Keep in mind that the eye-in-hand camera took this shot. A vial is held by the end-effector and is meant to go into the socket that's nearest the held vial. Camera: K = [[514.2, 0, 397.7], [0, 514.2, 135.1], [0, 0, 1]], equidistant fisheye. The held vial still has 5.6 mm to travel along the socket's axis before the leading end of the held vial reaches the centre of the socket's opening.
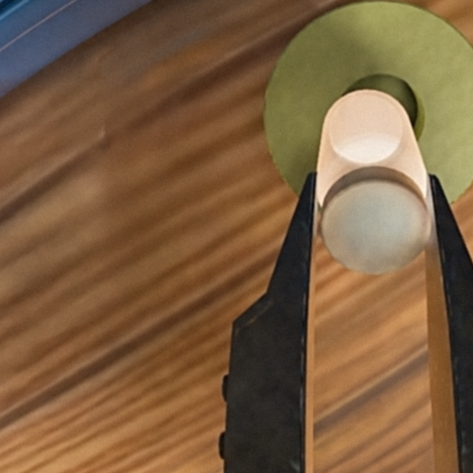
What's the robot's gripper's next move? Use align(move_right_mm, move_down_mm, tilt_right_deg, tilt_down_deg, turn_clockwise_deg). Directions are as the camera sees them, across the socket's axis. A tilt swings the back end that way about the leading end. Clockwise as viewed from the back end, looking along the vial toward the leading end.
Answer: align(3.9, -2.3, -1, -11, 0)

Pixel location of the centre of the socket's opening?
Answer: [380, 118]

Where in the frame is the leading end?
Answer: [366, 129]

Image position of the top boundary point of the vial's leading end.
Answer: [366, 88]

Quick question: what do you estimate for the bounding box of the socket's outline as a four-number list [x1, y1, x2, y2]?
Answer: [335, 73, 424, 161]

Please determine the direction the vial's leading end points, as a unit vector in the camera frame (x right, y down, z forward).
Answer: [-0.09, -0.35, 0.93]

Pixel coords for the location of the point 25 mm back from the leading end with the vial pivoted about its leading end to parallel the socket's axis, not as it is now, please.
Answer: [367, 147]

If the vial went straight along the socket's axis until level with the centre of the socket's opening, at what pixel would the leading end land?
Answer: [366, 126]

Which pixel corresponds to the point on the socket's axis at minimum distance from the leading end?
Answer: [381, 121]
